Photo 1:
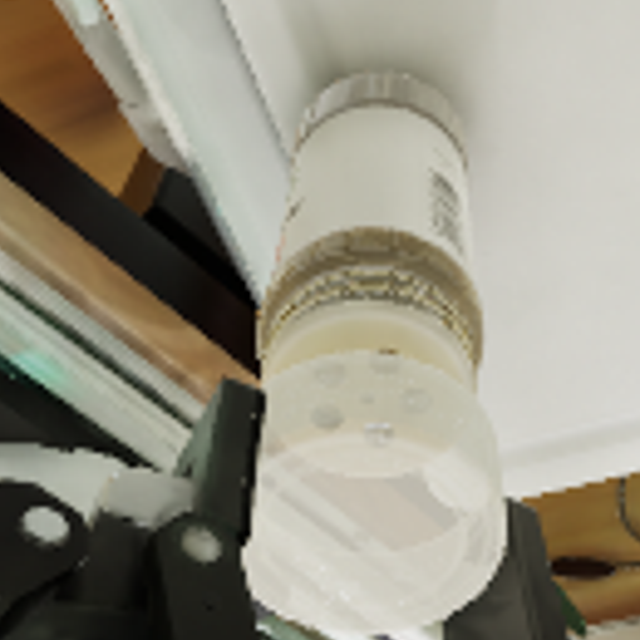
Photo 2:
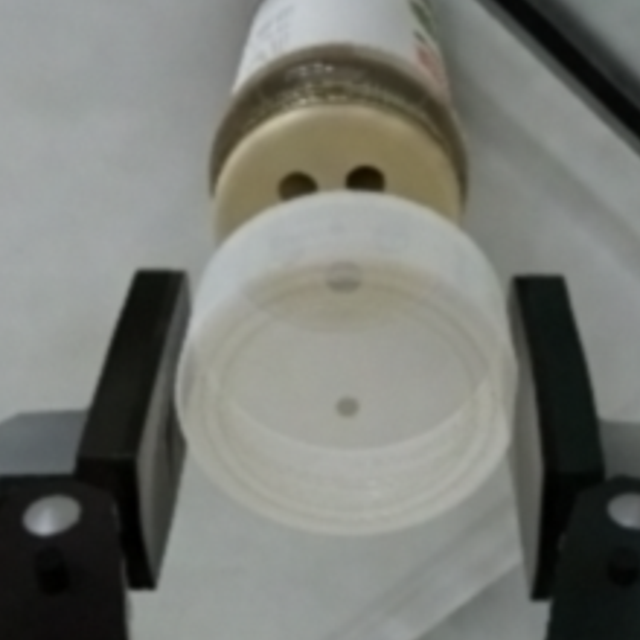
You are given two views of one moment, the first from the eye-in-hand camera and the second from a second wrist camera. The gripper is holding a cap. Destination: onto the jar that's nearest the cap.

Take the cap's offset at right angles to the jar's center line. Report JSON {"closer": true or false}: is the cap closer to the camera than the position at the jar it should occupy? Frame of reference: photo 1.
{"closer": true}
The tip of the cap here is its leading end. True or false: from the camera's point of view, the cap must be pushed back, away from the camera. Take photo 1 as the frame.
True
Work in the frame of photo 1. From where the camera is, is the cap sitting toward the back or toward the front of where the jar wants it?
front
